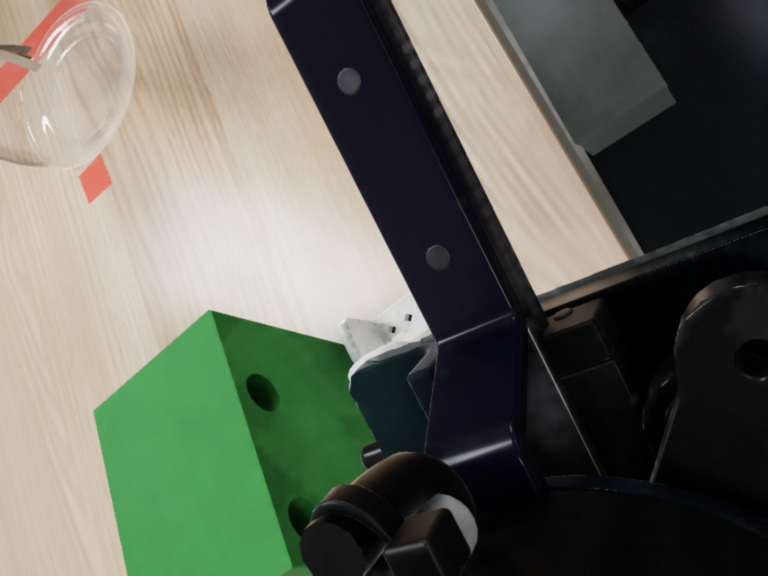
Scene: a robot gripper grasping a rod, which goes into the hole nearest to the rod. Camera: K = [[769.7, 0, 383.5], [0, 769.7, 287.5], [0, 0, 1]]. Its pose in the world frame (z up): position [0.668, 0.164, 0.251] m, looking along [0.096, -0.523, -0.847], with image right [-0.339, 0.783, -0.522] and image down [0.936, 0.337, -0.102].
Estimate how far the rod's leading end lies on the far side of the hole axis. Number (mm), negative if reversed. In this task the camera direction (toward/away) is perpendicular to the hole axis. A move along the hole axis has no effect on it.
-1.9

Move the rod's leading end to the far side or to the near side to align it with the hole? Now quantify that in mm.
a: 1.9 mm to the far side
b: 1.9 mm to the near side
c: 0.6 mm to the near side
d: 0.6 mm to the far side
a

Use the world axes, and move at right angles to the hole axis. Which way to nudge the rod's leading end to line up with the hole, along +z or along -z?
-z

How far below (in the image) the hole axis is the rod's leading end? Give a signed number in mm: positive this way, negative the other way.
-4.5

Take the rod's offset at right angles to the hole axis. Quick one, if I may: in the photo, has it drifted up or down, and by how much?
Up, 4.5 mm

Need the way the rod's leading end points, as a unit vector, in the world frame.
[0.67, -0.74, 0.03]

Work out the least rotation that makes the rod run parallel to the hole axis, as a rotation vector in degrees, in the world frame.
[1, 2, 13]

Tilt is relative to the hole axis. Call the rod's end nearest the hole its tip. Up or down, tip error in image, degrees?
Up 13°

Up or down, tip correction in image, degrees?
Down 13°

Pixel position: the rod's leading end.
[364, 459]

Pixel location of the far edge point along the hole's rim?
[317, 511]

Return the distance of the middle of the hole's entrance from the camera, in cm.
22.4 cm

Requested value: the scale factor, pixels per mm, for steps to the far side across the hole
2.2

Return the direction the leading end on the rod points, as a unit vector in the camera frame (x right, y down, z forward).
[-0.83, 0.37, 0.43]

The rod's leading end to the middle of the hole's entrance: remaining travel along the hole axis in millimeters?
27.1 mm

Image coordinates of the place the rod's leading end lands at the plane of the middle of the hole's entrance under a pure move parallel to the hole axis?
[294, 507]

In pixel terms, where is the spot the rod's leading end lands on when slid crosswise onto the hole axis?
[376, 472]
